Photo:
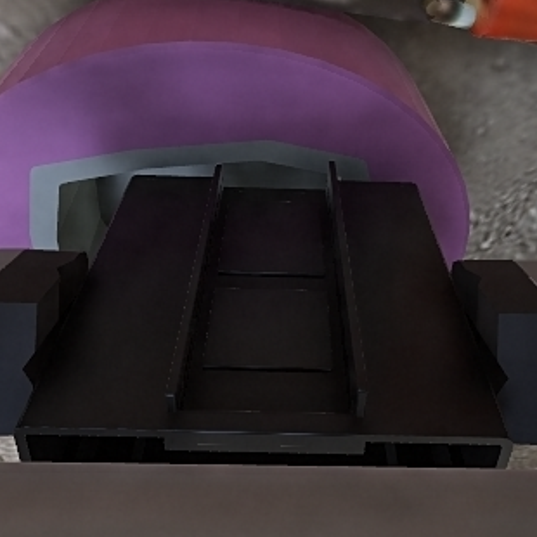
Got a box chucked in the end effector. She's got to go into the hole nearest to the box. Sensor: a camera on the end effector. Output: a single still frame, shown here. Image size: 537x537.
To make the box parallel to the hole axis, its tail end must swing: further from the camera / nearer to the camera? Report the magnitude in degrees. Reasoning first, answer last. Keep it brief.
Leading end at [271, 285]
30 mm back along its center line: [265, 437]
If it were straight, that would be at [277, 448]
The difference has a component of 9.2 px nearer to the camera
At about 2.55 px/mm, that's 9.2 / 2.55 = 3.6 mm
Its tail end leans asin(3.6 / 30) = 7° that way, so its leading end points further from the camera
=> Further, 7 degrees
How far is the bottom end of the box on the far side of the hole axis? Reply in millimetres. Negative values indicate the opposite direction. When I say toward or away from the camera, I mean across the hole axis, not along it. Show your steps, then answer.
Leading end at [271, 285], hole at [209, 268]
Gap along the axis ≈ 8.3 mm
Pushed straight in, it lands at [270, 252]
Its miss has a component of 14.1 px nearer to the camera
Scale that way ≈ 2.46 px/mm
Offset = 14.1 / 2.46 = 5.7 mm
=> -5.7
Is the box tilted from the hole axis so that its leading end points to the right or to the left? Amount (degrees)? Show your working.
Leading end at [271, 285]
30 mm back along its center line: [265, 437]
If it were straight, that would be at [277, 448]
The difference has a component of 12.4 px to the left
At about 5.45 px/mm, that's 12.4 / 5.45 = 2.3 mm
Its tail end leans asin(2.3 / 30) = 4° that way, so its leading end points to the right
=> Right, 4 degrees
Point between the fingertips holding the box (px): [270, 291]
